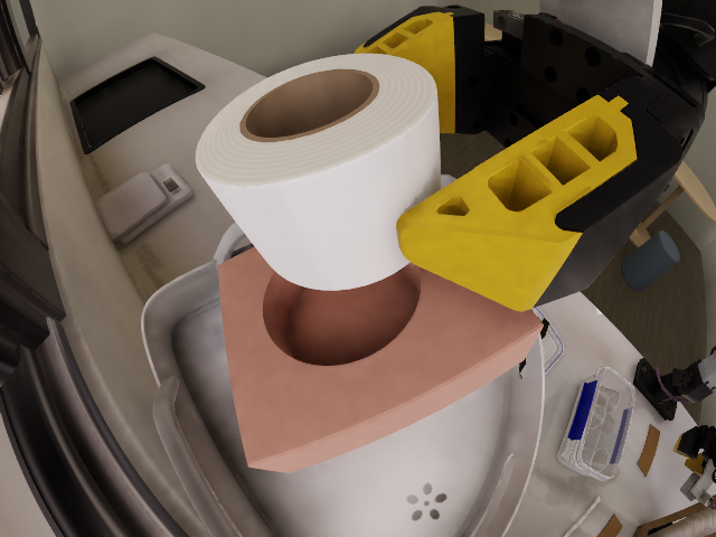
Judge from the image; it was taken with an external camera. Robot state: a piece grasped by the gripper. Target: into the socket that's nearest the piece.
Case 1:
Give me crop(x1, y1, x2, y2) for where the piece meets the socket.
crop(180, 0, 610, 430)
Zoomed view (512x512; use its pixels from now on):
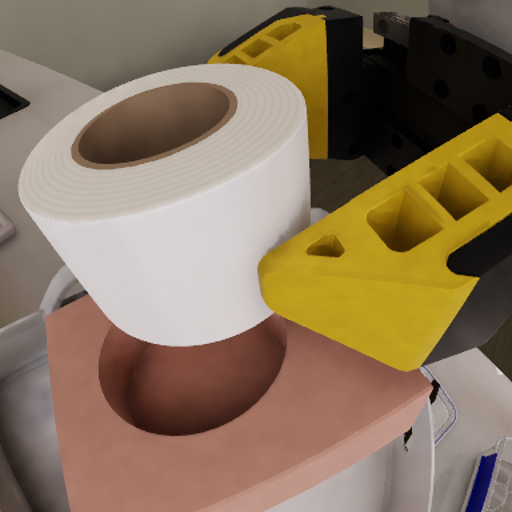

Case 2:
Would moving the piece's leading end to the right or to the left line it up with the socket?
Left

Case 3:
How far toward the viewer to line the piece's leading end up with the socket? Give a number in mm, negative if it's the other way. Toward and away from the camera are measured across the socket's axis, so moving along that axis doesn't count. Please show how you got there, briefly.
Leading end at (197, 247), socket at (187, 342)
Gap along the axis ≈ 28.1 mm
Pushed straight in, it lands at (219, 309)
Its miss has a component of 17.6 px away from the viewer
Scale that way ≈ 2.28 px/mm
Offset = 17.6 / 2.28 = 7.7 mm
Answer: 7.7

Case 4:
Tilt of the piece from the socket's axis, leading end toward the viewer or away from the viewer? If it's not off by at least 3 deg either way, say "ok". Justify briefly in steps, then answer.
Leading end at (197, 247)
30 mm back along its center line: (166, 161)
If it were straight, that would be at (164, 155)
The difference has a component of 6.2 px toward the viewer
At about 1.65 px/mm, that's 6.2 / 1.65 = 3.8 mm
Its back end leans asin(3.8 / 30) = 7° that way, so its leading end points away from the viewer
Answer: Away

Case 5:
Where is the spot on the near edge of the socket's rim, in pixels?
(219, 427)

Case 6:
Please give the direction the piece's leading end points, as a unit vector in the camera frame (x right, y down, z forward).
[0.20, 0.52, 0.83]
